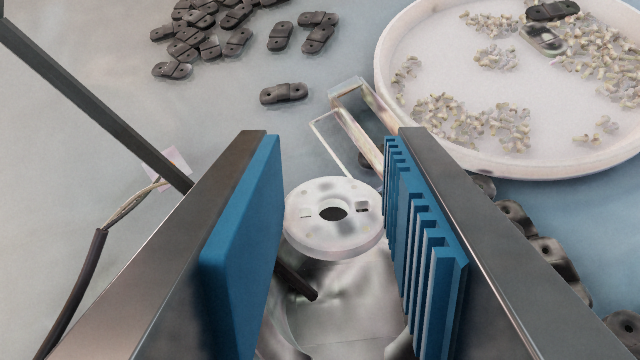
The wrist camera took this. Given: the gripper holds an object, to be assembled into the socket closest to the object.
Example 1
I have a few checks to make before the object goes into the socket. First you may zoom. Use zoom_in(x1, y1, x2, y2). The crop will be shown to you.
zoom_in(160, 30, 490, 360)
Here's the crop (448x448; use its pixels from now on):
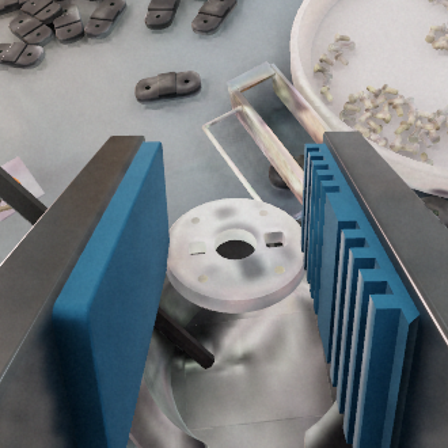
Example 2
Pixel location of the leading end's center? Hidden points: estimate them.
(235, 254)
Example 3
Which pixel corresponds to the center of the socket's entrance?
(242, 332)
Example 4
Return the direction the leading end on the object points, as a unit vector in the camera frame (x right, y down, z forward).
[0.04, 0.75, 0.66]
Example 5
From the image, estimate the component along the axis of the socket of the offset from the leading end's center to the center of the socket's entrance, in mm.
6.2
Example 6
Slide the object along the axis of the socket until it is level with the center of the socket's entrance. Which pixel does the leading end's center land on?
(239, 269)
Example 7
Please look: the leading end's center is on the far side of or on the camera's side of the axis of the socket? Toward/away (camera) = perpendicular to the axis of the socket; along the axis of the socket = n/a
far side
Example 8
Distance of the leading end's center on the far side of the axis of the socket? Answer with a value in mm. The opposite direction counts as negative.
12.0
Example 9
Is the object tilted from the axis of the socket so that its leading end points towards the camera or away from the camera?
towards
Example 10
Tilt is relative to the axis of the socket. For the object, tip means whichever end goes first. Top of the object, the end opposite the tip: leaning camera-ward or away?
Away
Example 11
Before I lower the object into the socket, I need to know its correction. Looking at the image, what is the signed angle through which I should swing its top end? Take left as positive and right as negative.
9°
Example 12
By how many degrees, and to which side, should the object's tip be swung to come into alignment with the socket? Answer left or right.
9 degrees, right
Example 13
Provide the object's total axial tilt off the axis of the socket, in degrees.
17
